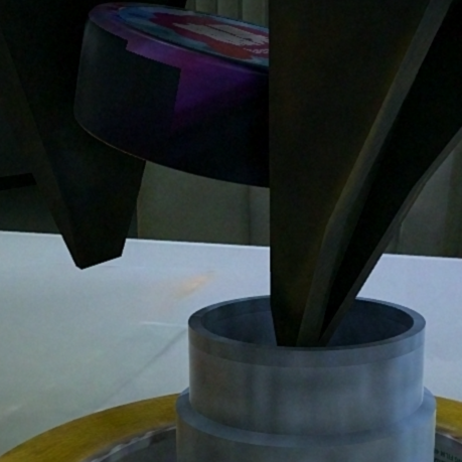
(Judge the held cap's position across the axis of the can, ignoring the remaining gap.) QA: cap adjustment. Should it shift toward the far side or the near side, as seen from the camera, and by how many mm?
Near side, 10 mm
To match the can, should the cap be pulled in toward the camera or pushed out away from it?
Pulled in
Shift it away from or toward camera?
Toward
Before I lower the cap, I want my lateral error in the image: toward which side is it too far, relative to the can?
The left.
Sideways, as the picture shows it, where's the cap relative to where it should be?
Too far left
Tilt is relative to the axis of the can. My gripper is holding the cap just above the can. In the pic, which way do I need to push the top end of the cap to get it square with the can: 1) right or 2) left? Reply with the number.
2
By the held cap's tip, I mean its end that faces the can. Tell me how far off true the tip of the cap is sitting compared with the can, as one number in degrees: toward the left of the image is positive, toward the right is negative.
11°
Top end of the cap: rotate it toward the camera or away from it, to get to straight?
Away
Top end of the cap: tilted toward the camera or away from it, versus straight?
Toward
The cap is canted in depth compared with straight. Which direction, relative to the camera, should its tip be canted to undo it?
Toward the camera
